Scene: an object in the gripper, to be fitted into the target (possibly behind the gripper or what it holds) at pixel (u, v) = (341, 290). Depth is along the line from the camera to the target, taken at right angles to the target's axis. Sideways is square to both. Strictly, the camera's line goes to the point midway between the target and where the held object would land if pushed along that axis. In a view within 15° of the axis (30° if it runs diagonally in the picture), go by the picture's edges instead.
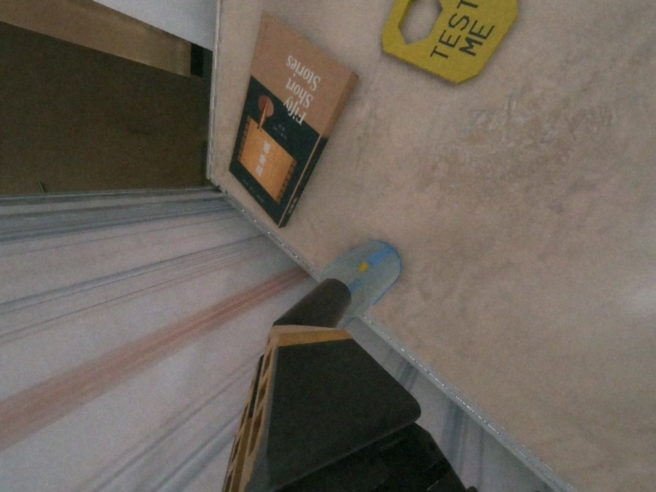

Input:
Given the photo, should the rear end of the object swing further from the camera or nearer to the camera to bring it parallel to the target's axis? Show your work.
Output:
Leading end at (333, 296)
30 mm back along its center line: (319, 312)
If it were straight, that would be at (310, 313)
The difference has a component of 6.1 px nearer to the camera
At about 0.85 px/mm, that's 6.1 / 0.85 = 7.2 mm
Its rear end leans asin(7.2 / 30) = 14° that way, so its leading end points further from the camera
=> further
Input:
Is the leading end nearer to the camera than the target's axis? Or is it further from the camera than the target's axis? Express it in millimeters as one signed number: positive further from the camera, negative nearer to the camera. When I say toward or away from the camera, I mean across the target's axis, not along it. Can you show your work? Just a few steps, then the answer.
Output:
Leading end at (333, 296), target at (341, 290)
Gap along the axis ≈ 5.4 mm
Pushed straight in, it lands at (337, 293)
Its miss has a component of 5.7 px further from the camera
Scale that way ≈ 0.83 px/mm
Offset = 5.7 / 0.83 = 6.9 mm
=> 6.9
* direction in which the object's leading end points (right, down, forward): [0.37, -0.20, 0.91]
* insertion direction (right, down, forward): [0.59, -0.25, 0.76]
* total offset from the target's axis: 6.9 mm
